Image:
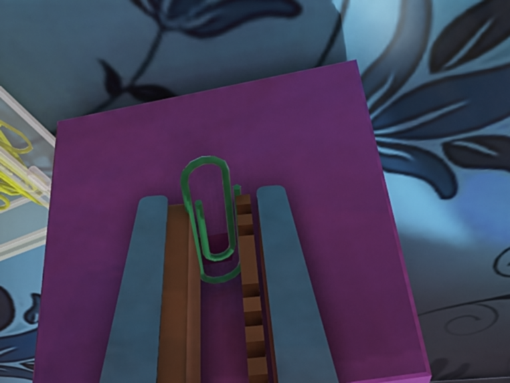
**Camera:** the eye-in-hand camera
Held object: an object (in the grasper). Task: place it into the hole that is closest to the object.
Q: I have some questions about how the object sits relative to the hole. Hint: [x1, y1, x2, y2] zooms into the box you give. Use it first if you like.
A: [140, 123, 400, 383]
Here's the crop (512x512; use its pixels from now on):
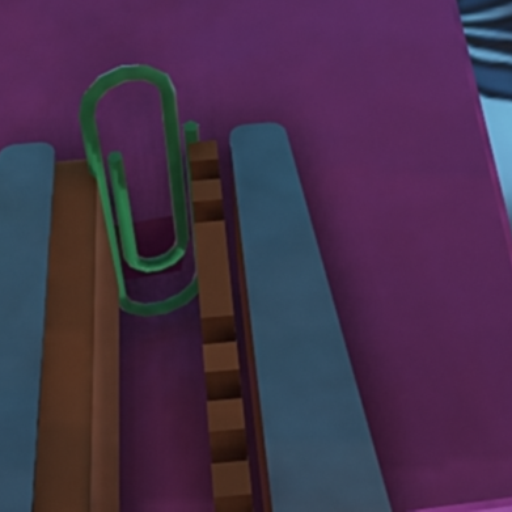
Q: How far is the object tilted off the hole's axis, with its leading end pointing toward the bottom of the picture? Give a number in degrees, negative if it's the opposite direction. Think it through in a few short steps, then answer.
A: Leading end at (164,310)
20 mm back along its center line: (144,158)
If it were straight, that would be at (93,214)
The difference has a component of 57.4 px toward the top of the picture
At about 12.9 px/mm, that's 57.4 / 12.9 = 4.4 mm
Its rear end leans asin(4.4 / 20) = 13° that way, so its leading end points toward the bottom of the picture
=> 13
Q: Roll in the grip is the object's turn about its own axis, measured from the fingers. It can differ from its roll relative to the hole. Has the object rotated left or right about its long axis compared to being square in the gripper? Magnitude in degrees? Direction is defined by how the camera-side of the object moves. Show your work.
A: Across its leading end, its midline runs from (130,321) to (198,300)
Square in the fingers, that would run from (129,313) to (200,307)
So it's rolled about 14° right
=> 14° right
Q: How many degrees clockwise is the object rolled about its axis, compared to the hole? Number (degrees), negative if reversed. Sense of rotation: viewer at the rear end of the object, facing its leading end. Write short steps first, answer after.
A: Across its leading end, its midline runs from (130,321) to (198,300)
Matched to the hole, that would run from (129,313) to (200,308)
So it's rolled about 15° counterclockwise
=> -15
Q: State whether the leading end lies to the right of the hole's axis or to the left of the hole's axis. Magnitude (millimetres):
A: 4.8 mm right
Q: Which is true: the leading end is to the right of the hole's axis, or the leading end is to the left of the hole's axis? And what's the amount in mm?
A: 4.8 mm right
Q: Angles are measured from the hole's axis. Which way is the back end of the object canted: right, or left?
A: It's canted right.
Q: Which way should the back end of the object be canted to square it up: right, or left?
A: It should be canted left.
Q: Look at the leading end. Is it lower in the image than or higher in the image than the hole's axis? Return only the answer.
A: lower
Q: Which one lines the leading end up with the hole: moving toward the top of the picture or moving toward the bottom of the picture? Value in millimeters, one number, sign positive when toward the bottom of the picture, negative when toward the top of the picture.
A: -6.1
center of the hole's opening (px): (117,252)
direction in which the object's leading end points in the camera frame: [0.03, 0.66, 0.75]
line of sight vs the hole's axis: 28°
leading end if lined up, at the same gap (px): (113,247)
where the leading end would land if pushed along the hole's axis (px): (168,315)
